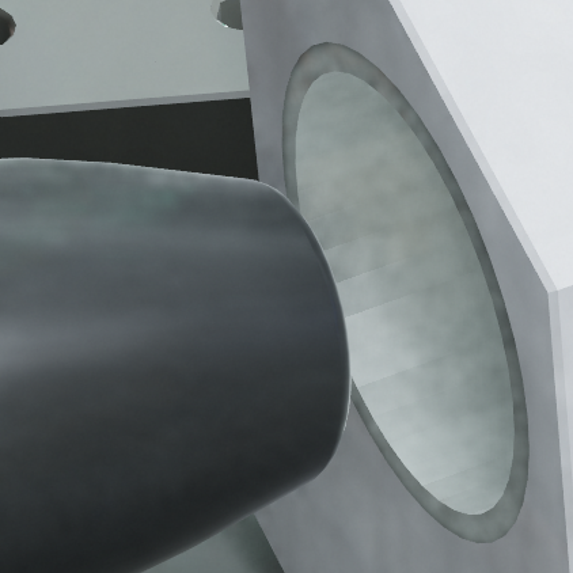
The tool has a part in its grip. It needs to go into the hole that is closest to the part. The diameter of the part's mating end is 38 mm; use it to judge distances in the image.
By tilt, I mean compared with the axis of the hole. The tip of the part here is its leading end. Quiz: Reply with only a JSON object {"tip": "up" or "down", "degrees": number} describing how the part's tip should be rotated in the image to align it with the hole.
{"tip": "up", "degrees": 7.6}
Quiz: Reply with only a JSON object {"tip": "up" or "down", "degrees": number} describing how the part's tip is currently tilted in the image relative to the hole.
{"tip": "down", "degrees": 7.6}
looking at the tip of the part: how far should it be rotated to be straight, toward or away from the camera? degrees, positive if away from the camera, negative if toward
-5.2°
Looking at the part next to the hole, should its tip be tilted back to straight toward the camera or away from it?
Its tip should be tilted back toward the camera.
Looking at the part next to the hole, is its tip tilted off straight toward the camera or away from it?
Its tip is tilted off away from the camera.
